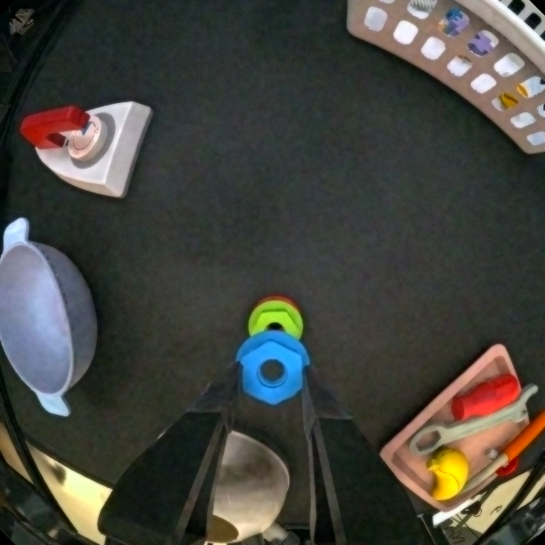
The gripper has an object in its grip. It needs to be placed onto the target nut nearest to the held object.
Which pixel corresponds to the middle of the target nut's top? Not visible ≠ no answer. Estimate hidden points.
[275, 332]
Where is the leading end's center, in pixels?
[272, 366]
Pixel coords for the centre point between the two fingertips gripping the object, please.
[273, 367]
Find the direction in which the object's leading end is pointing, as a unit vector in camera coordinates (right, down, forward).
[0.01, 0.13, 0.99]
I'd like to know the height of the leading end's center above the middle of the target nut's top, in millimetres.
34.6
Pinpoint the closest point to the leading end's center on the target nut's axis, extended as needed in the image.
[272, 354]
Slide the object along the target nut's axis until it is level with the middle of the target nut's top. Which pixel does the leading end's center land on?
[274, 342]
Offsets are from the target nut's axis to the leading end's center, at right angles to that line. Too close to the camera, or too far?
Too far.
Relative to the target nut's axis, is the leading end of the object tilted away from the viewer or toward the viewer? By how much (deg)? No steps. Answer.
11° away
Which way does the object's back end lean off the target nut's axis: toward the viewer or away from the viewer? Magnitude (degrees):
11° toward
